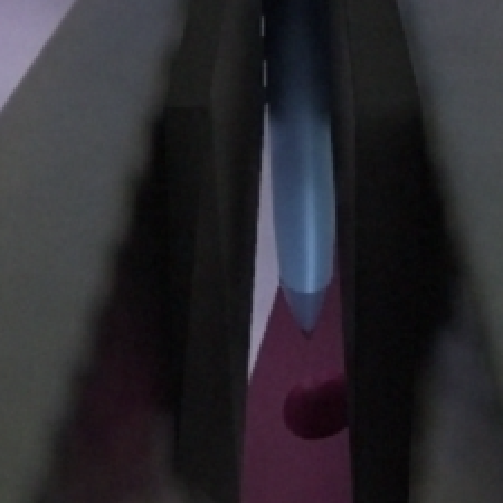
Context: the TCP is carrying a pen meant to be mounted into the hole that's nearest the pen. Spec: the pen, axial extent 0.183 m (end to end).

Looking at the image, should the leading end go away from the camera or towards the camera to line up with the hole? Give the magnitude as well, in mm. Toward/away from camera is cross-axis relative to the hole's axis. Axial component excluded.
towards, 6 mm
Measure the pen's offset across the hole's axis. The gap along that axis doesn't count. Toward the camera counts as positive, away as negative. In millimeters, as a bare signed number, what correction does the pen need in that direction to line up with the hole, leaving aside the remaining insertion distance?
6
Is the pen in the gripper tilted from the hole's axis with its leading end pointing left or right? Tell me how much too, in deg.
left, 16°
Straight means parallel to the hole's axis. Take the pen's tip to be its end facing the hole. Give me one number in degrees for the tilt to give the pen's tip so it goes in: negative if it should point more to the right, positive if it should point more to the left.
-16°
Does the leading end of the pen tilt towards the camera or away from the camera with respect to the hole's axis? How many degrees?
towards, 1°
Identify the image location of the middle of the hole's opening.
(321, 404)
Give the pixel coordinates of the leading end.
(307, 338)
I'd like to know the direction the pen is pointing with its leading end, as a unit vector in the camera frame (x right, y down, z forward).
[0.06, 0.91, 0.41]
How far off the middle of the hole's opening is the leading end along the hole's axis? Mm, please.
3 mm
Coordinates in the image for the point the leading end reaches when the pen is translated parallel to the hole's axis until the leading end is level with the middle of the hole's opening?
(316, 357)
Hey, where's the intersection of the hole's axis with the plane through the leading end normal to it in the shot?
(312, 384)
